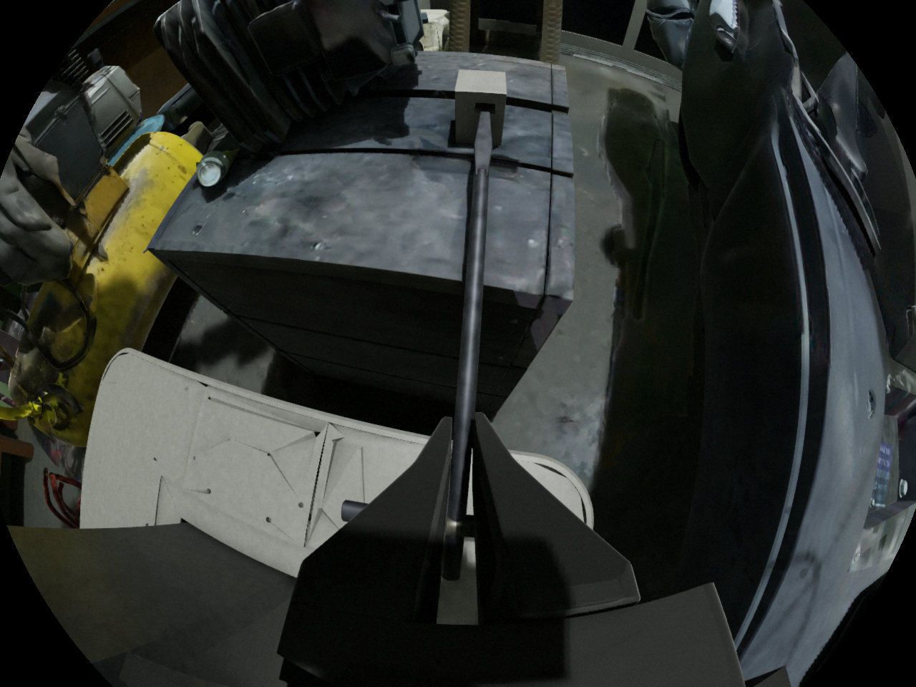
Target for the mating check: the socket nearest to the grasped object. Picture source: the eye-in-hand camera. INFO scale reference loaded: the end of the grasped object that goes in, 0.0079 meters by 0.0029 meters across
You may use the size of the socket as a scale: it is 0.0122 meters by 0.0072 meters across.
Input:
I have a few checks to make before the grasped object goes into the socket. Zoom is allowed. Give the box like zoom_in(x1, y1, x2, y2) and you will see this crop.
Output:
zoom_in(430, 40, 530, 140)
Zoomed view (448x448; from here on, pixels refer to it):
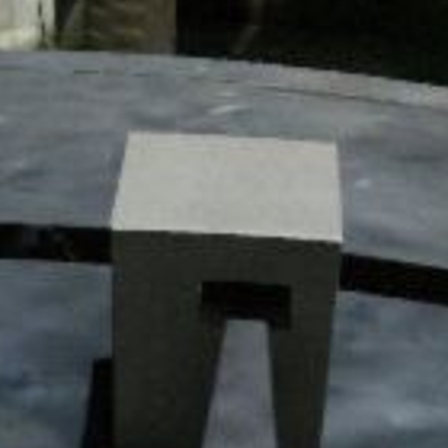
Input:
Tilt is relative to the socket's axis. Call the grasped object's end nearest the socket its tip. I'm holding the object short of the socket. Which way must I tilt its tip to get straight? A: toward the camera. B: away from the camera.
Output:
B
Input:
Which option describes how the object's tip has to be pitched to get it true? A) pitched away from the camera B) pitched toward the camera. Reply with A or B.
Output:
A
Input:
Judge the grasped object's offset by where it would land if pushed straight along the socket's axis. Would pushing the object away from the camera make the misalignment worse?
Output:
No
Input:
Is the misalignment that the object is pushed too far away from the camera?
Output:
No
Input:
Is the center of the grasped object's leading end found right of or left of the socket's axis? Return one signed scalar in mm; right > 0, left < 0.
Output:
0
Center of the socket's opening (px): (246, 305)
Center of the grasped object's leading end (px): (246, 321)
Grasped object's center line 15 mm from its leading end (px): (242, 395)
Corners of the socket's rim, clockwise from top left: (198, 279), (296, 285), (292, 331), (197, 325)
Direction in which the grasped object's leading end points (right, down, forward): [0.08, -0.97, 0.23]
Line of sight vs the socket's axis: 29 deg
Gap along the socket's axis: 8 mm
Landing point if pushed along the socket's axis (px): (247, 291)
